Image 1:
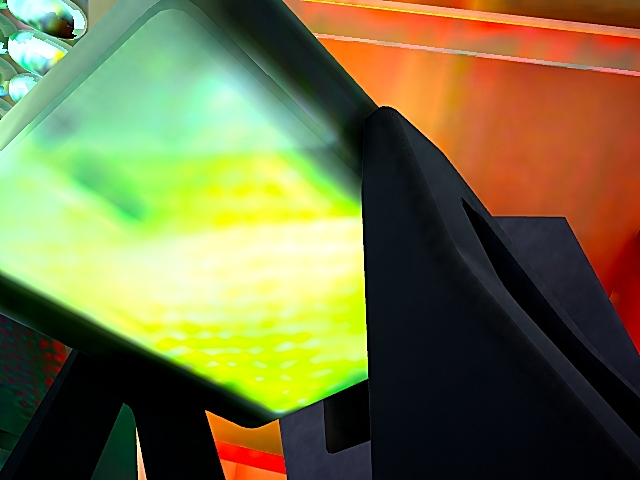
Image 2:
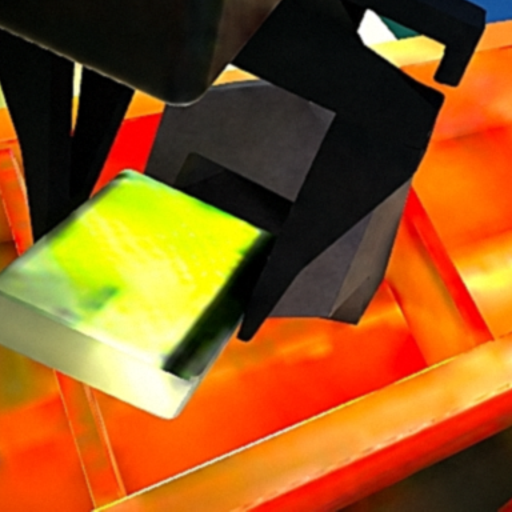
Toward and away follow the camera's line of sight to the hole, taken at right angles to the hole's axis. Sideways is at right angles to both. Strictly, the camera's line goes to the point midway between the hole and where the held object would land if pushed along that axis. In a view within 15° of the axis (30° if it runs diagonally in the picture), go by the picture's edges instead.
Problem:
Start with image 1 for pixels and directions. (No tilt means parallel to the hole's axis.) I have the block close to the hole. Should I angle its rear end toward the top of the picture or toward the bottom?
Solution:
Bottom
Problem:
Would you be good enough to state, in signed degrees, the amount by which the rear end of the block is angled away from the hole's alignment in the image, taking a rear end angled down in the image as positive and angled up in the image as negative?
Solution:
-9°
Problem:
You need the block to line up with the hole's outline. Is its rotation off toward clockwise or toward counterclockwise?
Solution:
It's off toward clockwise.
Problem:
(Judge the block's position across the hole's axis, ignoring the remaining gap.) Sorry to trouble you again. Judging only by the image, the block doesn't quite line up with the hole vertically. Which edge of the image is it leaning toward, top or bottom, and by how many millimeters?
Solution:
Bottom, 4 mm
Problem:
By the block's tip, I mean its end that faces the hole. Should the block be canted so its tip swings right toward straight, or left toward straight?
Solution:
Left
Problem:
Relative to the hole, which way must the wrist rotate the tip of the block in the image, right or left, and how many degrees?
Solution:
Left, 10 degrees
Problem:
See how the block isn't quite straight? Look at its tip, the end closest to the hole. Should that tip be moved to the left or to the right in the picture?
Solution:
Left
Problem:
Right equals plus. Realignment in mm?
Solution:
-1 mm
